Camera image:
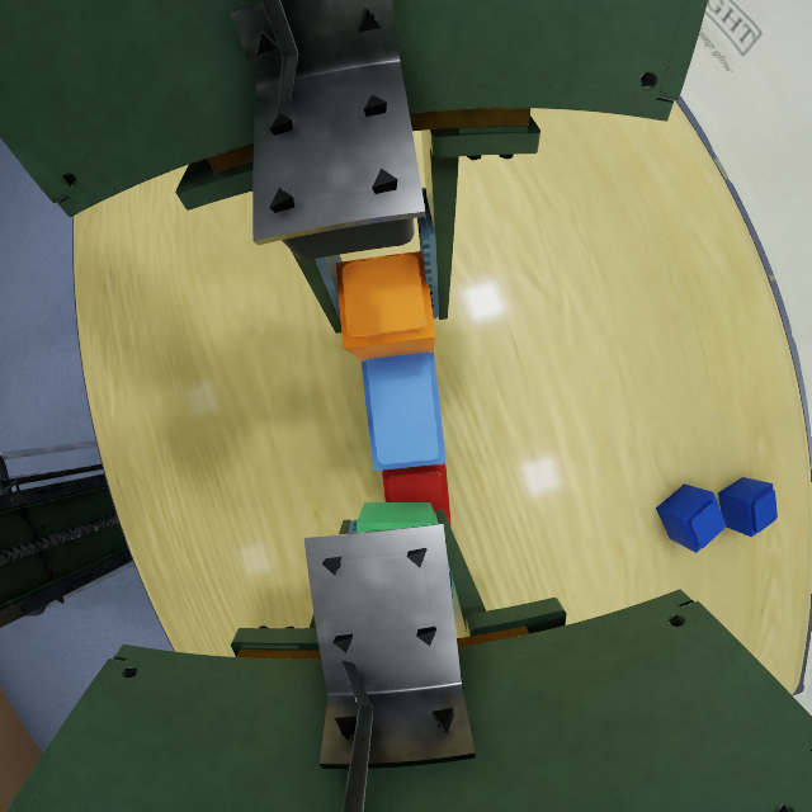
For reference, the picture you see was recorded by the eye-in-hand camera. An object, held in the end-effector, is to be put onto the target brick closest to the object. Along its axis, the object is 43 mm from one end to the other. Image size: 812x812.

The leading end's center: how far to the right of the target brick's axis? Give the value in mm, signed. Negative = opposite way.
-6.7
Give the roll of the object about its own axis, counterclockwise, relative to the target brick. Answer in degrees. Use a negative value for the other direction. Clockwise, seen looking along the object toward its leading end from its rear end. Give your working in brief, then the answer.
Across its leading end, its midline runs from [364, 533] to [429, 533]
Matched to the target brick, that would run from [364, 536] to [429, 530]
So it's rolled about 6° clockwise
Answer: -6
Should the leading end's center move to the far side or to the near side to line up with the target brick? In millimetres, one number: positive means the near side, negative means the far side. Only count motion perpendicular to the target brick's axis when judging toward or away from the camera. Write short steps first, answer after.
Leading end at [397, 533], target brick at [416, 501]
Gap along the axis ≈ 3.5 mm
Pushed straight on, it lands at [397, 531]
Its miss has a component of 33.1 px to the far side
Scale that way ≈ 1.94 px/mm
Offset = 33.1 / 1.94 = 17.1 mm
Answer: +17.1
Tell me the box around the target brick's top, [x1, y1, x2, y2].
[386, 471, 446, 529]
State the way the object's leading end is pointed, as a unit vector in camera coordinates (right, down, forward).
[-0.02, 0.02, 1.00]
